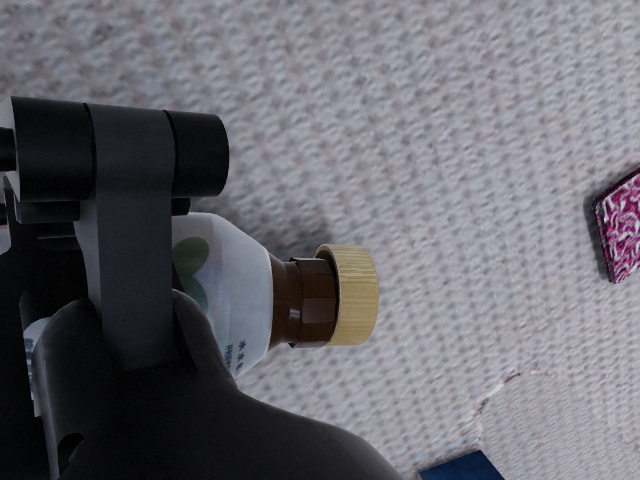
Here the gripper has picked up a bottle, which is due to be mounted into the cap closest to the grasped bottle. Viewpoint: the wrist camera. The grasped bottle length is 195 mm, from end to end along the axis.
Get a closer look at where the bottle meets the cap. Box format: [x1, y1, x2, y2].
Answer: [170, 220, 370, 420]
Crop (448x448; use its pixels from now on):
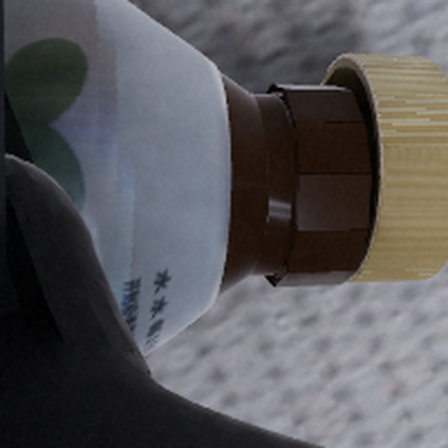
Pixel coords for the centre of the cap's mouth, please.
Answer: [340, 166]
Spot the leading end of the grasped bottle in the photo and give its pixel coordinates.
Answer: [338, 183]
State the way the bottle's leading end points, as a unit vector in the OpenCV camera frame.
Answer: [0.95, 0.04, 0.30]
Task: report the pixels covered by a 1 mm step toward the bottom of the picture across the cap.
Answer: 6.0
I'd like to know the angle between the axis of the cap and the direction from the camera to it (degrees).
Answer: 71
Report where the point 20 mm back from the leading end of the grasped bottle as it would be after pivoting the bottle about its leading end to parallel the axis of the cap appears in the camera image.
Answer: [219, 183]
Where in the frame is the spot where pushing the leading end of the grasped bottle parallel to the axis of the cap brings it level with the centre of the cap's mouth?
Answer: [344, 183]
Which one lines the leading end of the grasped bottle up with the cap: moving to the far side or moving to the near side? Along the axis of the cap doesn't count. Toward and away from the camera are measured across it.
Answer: far side
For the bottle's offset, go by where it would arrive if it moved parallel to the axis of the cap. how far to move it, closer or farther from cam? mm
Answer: farther, 2.0 mm
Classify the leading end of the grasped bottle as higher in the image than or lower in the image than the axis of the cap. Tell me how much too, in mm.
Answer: 2.9 mm lower
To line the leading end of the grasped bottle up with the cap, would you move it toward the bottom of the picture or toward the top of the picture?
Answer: up
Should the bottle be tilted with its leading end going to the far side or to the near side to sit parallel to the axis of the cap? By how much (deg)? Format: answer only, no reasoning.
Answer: 1 degree to the far side
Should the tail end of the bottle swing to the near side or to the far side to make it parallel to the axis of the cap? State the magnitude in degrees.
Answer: 1 degree to the near side
